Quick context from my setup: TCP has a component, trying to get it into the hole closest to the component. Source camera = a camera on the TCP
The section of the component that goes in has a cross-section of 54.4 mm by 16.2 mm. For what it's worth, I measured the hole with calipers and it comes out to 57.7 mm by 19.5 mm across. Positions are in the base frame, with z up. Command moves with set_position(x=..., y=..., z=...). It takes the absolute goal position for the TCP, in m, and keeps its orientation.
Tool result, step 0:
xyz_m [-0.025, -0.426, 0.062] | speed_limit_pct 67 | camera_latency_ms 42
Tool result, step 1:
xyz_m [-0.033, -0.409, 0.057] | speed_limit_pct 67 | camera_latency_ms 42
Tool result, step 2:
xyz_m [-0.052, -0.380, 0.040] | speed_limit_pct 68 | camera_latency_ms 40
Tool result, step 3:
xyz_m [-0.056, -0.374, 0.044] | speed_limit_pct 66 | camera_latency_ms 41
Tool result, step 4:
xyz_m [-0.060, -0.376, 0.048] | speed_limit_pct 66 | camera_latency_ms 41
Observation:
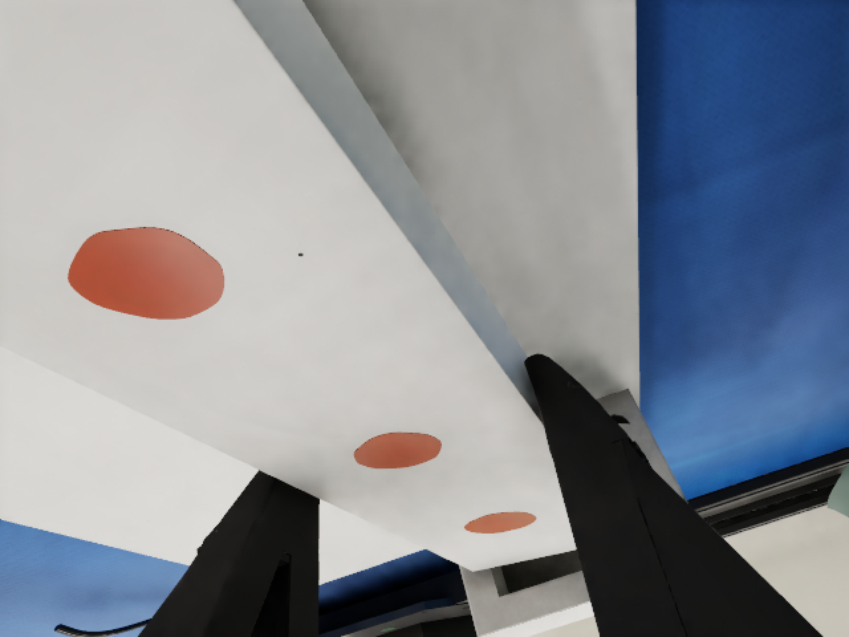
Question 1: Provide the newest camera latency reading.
41 ms
